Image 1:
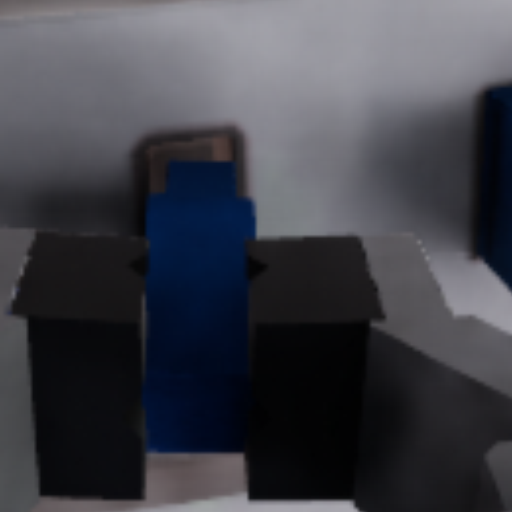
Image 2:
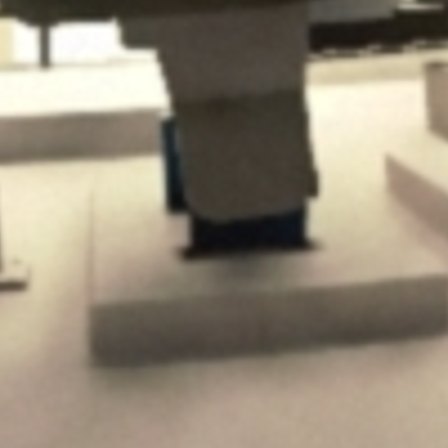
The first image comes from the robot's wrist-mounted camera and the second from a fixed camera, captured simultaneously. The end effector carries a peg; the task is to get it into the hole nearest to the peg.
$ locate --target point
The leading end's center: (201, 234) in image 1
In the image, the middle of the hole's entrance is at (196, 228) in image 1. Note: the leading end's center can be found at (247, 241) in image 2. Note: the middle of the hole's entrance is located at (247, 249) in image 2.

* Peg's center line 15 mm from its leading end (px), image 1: (200, 329)
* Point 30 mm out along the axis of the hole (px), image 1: (270, 419)
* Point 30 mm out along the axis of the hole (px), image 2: (236, 56)
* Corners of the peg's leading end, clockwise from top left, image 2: (188, 233), (302, 232), (307, 248), (189, 250)
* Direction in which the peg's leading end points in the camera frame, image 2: [-0.03, 0.98, 0.17]
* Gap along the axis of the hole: 1.2 mm
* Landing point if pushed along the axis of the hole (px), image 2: (247, 248)
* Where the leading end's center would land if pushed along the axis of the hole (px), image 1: (198, 228)

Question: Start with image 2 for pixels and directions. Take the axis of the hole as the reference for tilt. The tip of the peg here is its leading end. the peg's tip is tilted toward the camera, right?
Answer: no

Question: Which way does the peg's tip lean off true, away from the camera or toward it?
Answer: Away

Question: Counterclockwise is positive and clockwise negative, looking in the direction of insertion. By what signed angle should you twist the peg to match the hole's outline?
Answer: +3°

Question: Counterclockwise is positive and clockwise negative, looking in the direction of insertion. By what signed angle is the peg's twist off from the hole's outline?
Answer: -3°
